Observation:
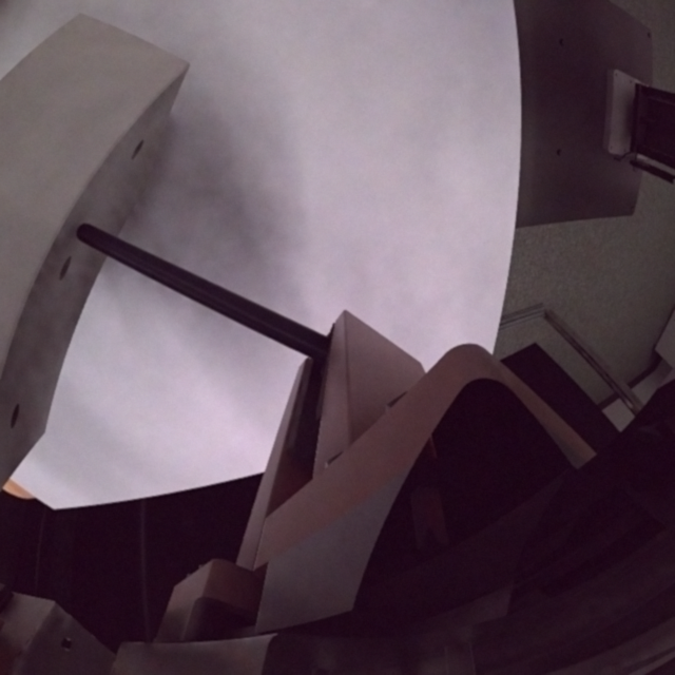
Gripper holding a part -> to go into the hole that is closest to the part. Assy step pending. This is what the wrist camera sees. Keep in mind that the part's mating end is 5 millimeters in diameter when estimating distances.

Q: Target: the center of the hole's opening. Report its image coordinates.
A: (65, 268)
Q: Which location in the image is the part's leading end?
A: (77, 229)
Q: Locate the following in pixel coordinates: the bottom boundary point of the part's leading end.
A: (73, 237)
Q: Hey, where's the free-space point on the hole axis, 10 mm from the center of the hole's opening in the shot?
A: (100, 285)
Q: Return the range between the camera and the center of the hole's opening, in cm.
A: 8.5 cm
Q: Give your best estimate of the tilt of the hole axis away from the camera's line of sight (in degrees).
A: 76°
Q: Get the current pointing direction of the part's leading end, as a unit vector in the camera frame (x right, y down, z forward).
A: [-0.79, -0.40, -0.47]
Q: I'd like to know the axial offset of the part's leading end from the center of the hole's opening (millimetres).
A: 0.3 mm
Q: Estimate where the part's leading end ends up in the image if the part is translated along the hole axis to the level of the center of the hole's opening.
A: (76, 228)
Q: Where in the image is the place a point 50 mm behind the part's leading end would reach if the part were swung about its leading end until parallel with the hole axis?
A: (264, 319)
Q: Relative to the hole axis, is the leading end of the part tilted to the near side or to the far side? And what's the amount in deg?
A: far side, 6°
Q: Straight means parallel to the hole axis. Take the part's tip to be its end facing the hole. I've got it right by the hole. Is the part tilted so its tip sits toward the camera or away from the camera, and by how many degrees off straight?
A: Tip away from the camera, 6°
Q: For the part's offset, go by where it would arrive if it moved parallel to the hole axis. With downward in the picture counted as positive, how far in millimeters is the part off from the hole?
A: -9.0 mm
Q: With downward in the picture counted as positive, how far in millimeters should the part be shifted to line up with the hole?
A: +9.0 mm
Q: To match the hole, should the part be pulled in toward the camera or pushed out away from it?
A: Pushed out
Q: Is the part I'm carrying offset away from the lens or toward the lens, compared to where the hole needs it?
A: It's offset toward the lens.
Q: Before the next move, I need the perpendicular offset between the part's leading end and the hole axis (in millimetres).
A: 10.9 mm
